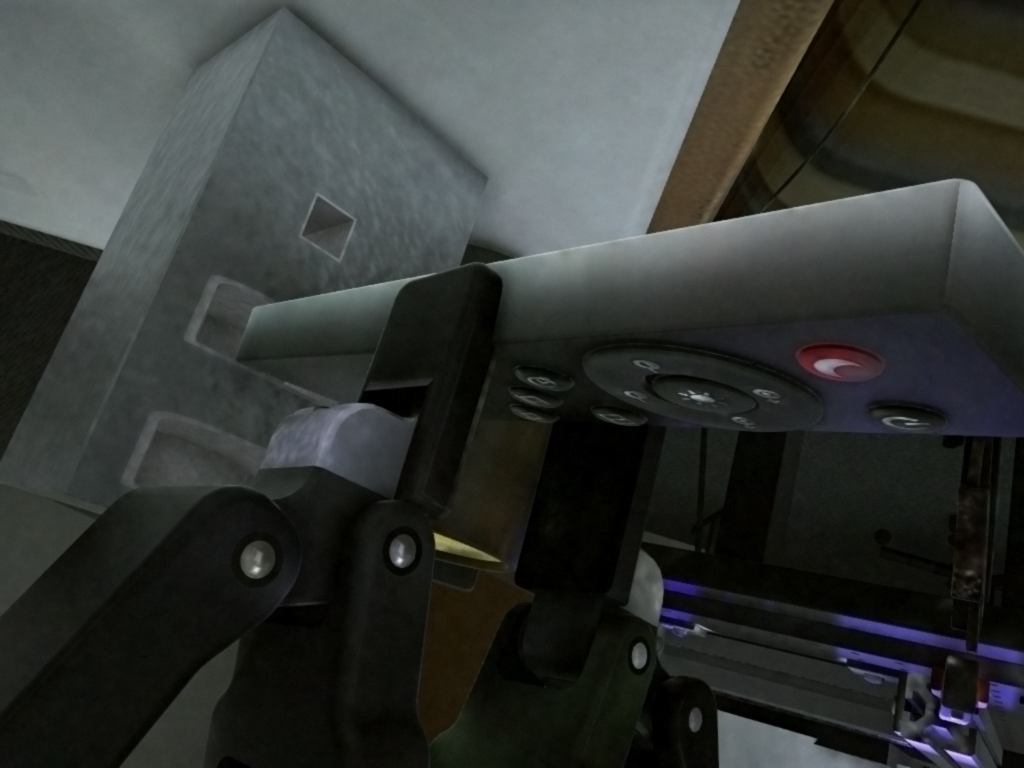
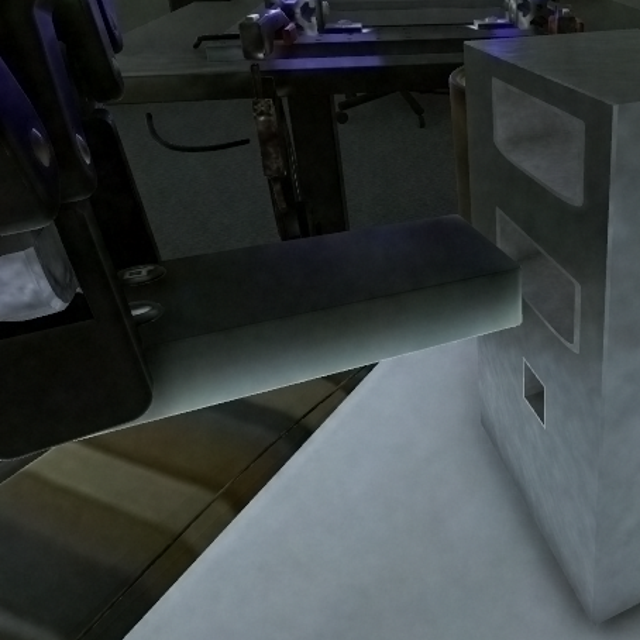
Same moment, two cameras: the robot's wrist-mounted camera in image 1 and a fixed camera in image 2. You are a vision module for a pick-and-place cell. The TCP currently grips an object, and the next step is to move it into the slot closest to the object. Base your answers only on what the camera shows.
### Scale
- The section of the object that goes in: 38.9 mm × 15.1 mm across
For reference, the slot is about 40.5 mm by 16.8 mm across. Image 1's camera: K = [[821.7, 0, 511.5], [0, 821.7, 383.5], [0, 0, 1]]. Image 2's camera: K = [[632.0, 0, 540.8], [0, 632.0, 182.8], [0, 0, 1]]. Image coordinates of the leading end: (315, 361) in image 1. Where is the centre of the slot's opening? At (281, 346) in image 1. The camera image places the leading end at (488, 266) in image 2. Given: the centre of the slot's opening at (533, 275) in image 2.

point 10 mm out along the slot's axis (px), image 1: (303, 343)
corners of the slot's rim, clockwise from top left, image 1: (221, 275), (357, 351), (336, 409), (193, 340)
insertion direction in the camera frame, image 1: [-0.70, 0.04, 0.71]
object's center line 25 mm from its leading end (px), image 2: (383, 288)
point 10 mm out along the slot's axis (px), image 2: (493, 285)
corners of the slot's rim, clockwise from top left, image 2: (499, 212), (575, 284), (573, 352), (500, 269)
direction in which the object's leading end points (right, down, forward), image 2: [0.88, -0.13, 0.45]
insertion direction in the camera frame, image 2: [0.90, -0.16, 0.41]
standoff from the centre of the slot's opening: 9.2 mm
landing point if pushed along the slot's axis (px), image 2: (524, 258)
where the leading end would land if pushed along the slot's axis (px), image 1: (295, 363)
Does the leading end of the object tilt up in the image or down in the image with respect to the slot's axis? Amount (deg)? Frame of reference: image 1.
1 degree up
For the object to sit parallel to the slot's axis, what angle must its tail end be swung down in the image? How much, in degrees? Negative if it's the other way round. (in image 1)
-1
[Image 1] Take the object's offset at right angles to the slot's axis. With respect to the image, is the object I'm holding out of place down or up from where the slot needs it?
down
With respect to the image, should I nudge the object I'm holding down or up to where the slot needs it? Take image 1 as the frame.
up
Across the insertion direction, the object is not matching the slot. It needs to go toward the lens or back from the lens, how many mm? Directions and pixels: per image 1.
Toward the lens, 3.2 mm.
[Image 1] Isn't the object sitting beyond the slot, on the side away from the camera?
Yes
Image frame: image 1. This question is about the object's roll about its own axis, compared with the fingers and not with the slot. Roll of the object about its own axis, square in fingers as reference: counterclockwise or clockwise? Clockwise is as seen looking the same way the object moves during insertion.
counterclockwise
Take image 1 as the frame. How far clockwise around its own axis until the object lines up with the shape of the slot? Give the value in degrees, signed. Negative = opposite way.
4
